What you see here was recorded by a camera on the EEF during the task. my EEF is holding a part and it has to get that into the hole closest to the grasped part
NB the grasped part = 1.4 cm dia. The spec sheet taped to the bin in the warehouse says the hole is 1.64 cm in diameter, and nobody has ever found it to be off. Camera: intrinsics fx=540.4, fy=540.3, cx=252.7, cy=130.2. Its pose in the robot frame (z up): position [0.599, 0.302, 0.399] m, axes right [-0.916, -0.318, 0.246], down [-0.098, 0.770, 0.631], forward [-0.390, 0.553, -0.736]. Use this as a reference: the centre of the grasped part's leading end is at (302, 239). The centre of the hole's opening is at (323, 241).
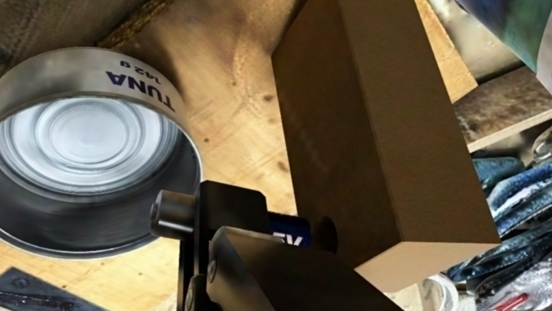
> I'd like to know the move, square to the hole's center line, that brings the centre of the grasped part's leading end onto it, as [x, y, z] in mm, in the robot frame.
[0.0, -3.7, 3.9]
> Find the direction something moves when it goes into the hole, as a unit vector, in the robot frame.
[-1.00, 0.00, 0.00]
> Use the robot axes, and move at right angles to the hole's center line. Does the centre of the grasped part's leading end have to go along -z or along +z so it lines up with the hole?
+z
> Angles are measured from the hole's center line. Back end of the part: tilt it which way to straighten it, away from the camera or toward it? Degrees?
Toward the camera, 6°
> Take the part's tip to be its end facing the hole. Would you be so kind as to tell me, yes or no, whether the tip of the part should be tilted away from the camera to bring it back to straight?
Yes
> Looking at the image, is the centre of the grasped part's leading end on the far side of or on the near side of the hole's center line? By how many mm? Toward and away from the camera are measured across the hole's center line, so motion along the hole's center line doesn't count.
5 mm to the far side
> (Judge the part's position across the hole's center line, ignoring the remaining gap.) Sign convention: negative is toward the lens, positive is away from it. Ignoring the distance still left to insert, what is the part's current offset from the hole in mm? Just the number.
5
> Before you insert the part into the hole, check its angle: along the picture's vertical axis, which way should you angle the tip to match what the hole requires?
Up
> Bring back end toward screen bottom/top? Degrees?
Toward screen bottom, 8°
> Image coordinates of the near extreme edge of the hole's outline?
(337, 241)
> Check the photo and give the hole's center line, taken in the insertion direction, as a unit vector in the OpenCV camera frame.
[0.92, 0.10, 0.39]
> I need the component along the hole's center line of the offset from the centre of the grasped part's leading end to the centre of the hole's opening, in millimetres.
5
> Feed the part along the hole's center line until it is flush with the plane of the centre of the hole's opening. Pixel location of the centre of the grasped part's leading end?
(315, 239)
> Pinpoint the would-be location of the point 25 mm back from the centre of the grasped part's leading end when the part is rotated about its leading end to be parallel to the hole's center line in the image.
(231, 237)
